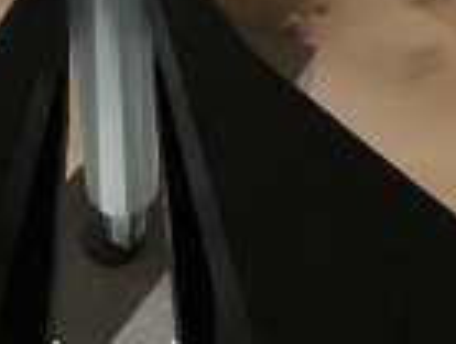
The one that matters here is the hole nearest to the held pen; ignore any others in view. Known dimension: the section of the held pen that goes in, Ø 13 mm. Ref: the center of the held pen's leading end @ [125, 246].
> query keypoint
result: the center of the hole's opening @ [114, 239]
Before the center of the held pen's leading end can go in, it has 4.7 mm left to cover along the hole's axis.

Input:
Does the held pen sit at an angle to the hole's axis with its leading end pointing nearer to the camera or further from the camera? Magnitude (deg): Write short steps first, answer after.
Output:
Leading end at [125, 246]
50 mm back along its center line: [116, 104]
If it were straight, that would be at [118, 110]
The difference has a component of 5.7 px further from the camera
At about 4.54 px/mm, that's 5.7 / 4.54 = 1.3 mm
Its tail end leans asin(1.3 / 50) = 1° that way, so its leading end points nearer to the camera
Answer: Nearer, 1°
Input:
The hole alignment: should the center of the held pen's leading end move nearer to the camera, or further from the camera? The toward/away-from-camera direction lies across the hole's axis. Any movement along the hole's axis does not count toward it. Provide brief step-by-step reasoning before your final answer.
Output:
Leading end at [125, 246], hole at [114, 239]
Gap along the axis ≈ 4.7 mm
Pushed straight in, it lands at [126, 256]
Its miss has a component of 17.9 px nearer to the camera
Scale that way ≈ 3.8 px/mm
Offset = 17.9 / 3.8 = 4.7 mm
Answer: Further
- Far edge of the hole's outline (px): [112, 211]
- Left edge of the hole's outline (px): [79, 241]
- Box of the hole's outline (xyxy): [79, 211, 148, 267]
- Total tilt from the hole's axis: 1°
